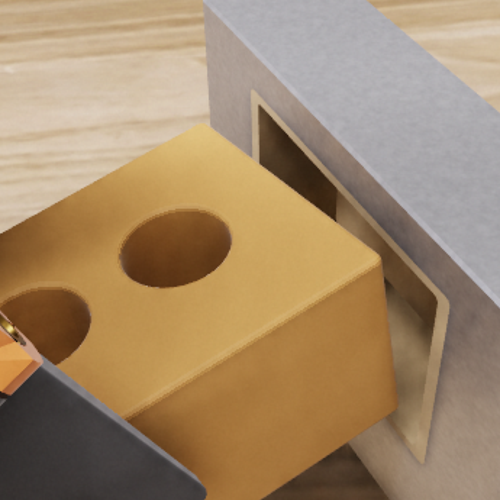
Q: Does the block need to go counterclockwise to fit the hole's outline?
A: No

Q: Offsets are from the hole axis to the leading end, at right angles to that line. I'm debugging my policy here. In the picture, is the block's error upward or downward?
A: Upward

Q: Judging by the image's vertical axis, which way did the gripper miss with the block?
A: Up

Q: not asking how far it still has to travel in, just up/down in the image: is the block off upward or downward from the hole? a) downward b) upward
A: b

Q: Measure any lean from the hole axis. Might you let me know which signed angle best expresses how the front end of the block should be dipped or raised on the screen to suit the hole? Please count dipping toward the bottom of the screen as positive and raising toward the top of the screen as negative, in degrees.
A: +8°

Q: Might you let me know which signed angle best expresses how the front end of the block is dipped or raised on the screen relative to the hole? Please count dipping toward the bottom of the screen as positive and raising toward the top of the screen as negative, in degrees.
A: -8°

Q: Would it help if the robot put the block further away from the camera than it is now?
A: Yes

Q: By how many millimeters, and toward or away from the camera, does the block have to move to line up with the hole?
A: 2 mm away from the camera.

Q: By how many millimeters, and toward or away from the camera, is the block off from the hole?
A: 2 mm toward the camera.
